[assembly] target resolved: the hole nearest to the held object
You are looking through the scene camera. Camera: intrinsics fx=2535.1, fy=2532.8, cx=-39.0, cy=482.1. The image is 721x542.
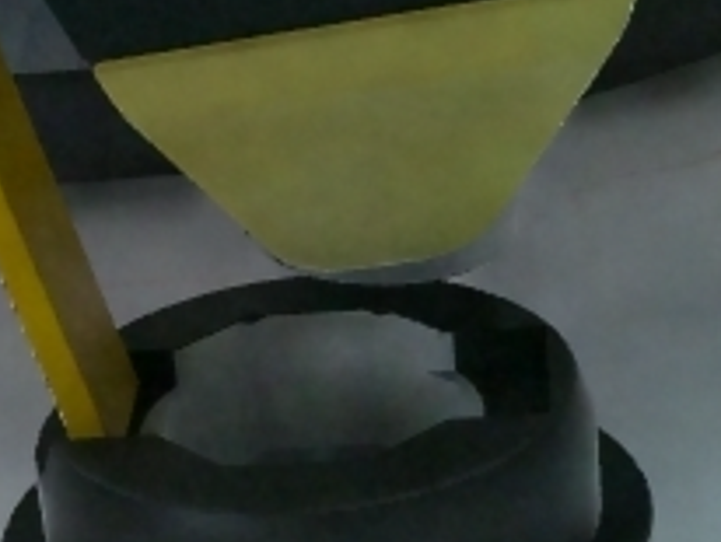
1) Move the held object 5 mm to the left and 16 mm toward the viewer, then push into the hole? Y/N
No. Swing the held object's upper end 5° to the left, pivoting on its bottom. Then make that move, and push it straight in.
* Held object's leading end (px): (380, 230)
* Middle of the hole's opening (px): (330, 379)
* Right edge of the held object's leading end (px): (516, 228)
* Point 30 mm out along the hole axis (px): (295, 12)
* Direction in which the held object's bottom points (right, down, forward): [0.06, 0.87, 0.48]
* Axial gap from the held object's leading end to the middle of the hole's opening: 5 mm
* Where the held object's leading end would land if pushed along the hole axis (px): (385, 289)
